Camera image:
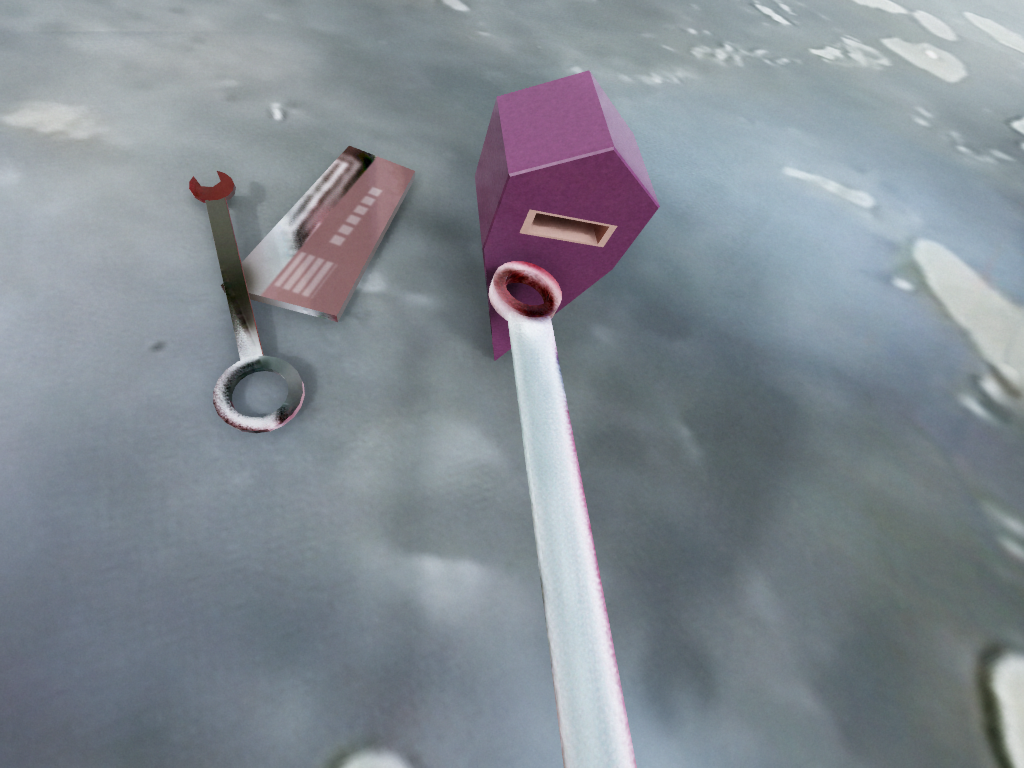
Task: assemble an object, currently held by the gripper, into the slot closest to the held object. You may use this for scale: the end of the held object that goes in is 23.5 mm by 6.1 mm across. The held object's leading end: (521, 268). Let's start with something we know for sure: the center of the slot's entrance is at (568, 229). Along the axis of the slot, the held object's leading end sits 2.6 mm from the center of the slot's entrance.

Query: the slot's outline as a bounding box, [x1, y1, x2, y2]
[527, 212, 609, 244]

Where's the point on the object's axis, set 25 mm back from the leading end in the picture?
(530, 325)

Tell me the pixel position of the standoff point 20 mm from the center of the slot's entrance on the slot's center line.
(579, 278)

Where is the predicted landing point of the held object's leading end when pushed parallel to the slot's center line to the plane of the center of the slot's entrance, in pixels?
(520, 262)

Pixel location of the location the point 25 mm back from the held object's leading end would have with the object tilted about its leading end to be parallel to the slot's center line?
(530, 328)

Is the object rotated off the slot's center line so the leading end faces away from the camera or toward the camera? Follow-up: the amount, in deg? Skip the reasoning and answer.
5° away

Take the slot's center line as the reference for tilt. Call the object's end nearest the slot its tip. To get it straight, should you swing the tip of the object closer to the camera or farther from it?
closer

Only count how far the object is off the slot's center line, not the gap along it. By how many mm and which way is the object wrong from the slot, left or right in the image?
17.7 mm left

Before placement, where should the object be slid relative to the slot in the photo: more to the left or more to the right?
It should be slid more to the right.

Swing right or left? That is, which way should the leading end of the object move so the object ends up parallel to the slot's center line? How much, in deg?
1° right

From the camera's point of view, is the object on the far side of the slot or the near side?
The far side

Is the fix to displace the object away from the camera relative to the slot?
No
